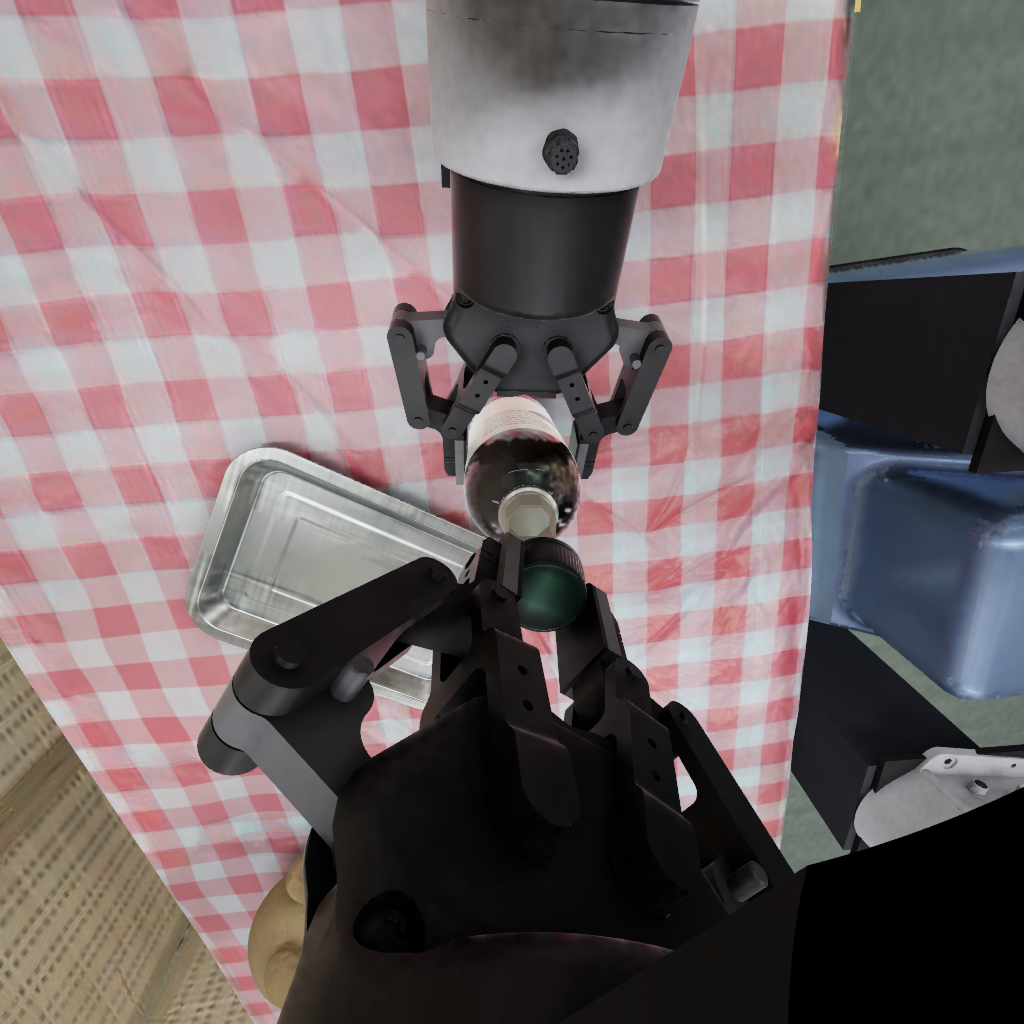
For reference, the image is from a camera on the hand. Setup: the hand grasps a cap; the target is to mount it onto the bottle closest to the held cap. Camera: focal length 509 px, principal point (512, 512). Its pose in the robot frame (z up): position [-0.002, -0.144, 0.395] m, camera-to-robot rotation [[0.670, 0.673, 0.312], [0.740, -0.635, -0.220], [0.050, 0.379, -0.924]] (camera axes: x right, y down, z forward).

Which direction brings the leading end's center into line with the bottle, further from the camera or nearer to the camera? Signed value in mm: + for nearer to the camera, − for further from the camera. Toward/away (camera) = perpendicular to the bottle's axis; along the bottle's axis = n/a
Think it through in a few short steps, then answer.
Leading end at (542, 572), bottle at (531, 528)
Gap along the axis ≈ 43.9 mm
Pushed straight on, it lands at (532, 524)
Its miss has a component of 3.8 px nearer to the camera
Scale that way ≈ 2.03 px/mm
Offset = 3.8 / 2.03 = 1.9 mm
Final answer: -1.9

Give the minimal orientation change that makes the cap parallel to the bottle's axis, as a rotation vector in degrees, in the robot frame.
[-5, 2, 0]

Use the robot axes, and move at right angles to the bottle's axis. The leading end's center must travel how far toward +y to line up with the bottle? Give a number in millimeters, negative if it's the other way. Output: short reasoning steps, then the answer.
Move to the right ≈ -0.9 mm, along [0.51, 0.86, 0.00]
Move further from the camera ≈ 1.9 mm, along [0.86, -0.51, 0.00]
y: -0.9 × 0.86 + 1.9 × -0.51 = -1.7 mm
Final answer: -1.7

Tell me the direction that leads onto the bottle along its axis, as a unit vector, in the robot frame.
[0.00, 0.00, -1.00]

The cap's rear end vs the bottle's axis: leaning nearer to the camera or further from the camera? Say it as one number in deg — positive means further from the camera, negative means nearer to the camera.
+1

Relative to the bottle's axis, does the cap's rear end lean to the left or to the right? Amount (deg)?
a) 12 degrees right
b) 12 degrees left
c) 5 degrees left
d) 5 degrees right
c

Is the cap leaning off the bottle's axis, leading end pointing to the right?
Yes

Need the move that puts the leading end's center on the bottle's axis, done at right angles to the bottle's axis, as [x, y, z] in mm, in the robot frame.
[1.2, -1.7, 0.0]

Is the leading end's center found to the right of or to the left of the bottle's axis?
Right

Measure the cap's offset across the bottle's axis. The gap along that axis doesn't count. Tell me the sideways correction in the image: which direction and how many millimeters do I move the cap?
Left, 0.9 mm
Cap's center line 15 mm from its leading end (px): (543, 595)
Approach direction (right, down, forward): [-0.05, -0.38, 0.92]
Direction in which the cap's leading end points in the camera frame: [0.04, -0.41, 0.91]
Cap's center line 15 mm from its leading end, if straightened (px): (547, 594)
